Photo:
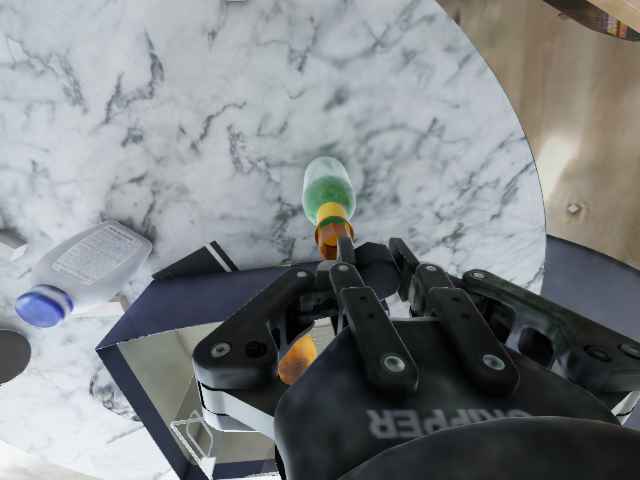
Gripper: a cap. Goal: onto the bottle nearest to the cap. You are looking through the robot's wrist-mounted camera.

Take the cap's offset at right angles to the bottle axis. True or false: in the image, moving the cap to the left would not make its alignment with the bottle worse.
True
